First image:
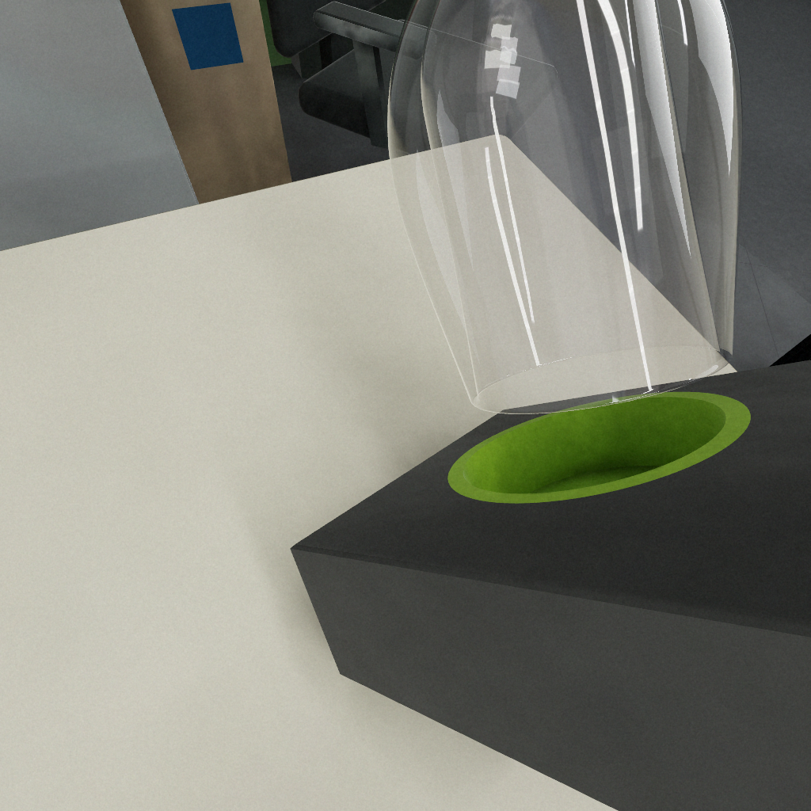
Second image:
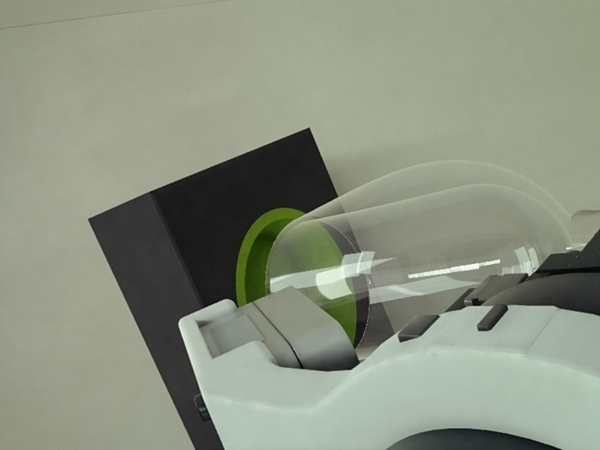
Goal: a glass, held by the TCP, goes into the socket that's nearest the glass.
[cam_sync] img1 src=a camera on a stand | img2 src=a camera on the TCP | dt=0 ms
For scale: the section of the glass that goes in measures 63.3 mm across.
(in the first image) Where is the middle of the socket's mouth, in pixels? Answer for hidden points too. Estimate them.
(579, 438)

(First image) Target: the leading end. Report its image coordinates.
(587, 376)

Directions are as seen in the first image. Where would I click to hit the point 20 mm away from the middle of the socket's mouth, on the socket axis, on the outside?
(557, 366)

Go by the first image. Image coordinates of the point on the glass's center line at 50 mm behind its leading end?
(546, 160)

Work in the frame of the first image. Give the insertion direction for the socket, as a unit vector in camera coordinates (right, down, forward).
[0.33, 0.94, 0.12]

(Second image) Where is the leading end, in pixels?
(321, 291)

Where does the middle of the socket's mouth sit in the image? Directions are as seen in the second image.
(302, 295)

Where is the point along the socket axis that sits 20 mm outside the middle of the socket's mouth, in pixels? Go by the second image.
(341, 287)

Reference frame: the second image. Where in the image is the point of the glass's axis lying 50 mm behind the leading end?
(434, 270)

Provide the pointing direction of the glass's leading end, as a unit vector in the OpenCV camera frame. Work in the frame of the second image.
[-0.70, 0.20, 0.68]

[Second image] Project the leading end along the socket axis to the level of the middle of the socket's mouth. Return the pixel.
(289, 298)

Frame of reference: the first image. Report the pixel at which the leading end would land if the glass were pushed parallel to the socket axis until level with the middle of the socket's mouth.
(605, 439)

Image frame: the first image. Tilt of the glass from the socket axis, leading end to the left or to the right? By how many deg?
left, 5°

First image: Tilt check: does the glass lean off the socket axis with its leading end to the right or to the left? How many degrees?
left, 5°

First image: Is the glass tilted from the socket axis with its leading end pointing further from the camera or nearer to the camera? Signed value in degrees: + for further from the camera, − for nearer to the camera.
2

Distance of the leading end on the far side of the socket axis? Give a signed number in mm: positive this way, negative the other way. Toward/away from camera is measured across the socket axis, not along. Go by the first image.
-5.5

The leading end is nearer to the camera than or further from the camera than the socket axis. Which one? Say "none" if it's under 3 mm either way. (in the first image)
nearer
